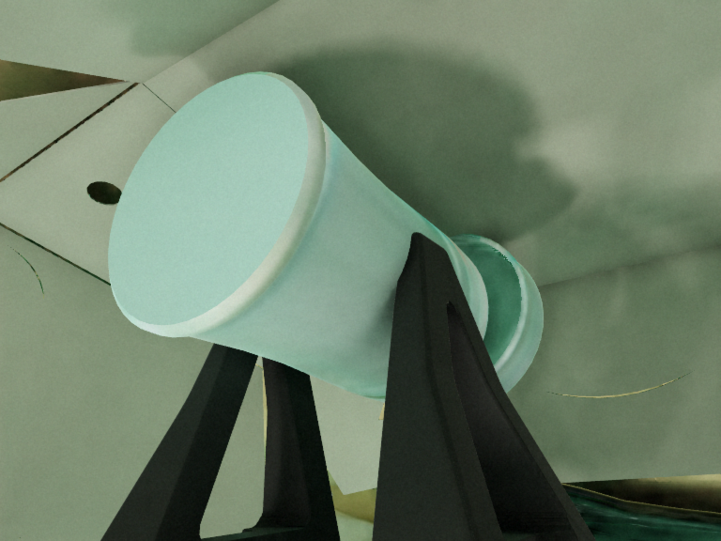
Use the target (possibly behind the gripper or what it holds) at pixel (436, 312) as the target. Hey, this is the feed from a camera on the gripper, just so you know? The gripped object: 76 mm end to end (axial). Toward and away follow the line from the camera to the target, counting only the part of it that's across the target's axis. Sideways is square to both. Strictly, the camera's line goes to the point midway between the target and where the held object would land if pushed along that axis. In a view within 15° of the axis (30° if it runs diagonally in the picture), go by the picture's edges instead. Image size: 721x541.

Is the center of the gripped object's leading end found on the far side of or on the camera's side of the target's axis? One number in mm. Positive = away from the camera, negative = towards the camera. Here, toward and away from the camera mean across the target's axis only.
+3.2
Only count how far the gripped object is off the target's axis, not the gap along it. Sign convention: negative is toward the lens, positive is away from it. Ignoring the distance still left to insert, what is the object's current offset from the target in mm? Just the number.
3.2
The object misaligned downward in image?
Yes
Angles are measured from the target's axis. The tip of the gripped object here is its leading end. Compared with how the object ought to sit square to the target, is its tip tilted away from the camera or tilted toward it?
Away from the camera
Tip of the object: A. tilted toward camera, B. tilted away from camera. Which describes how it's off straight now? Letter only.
B
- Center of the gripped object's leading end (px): [407, 318]
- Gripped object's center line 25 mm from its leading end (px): [357, 288]
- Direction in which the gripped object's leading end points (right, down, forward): [0.54, 0.35, 0.77]
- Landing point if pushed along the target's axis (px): [413, 323]
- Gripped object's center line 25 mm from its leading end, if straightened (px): [357, 275]
